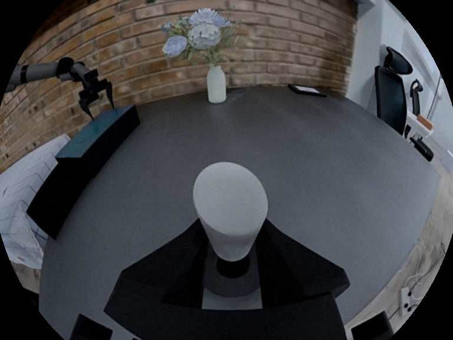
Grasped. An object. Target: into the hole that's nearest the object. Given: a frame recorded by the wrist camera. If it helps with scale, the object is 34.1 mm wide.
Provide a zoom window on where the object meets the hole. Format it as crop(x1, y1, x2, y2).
crop(140, 140, 340, 340)
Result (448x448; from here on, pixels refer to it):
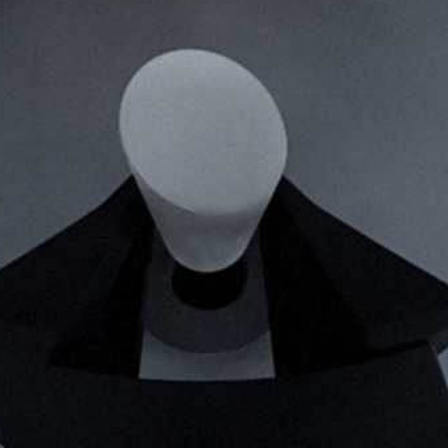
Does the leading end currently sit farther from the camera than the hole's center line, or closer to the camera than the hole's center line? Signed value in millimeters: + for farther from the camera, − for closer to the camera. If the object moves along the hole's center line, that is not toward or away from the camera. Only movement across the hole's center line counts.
12.2
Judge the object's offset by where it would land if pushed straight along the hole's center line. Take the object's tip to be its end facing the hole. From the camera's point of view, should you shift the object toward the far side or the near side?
The near side
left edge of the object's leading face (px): (164, 231)
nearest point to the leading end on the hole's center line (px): (207, 259)
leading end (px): (206, 231)
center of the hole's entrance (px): (207, 271)
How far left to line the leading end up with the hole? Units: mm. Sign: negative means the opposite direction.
-0.3
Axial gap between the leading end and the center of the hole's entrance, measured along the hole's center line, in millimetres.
Unclear when looking along the axis: probably 11 to 29 mm. A side view would help.
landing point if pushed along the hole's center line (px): (206, 245)
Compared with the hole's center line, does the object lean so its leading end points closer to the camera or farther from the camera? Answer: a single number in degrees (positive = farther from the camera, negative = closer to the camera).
6
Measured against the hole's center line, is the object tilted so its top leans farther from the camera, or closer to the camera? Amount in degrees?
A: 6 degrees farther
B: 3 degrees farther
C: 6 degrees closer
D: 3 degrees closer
C
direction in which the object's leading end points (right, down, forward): [0.03, 0.64, 0.77]
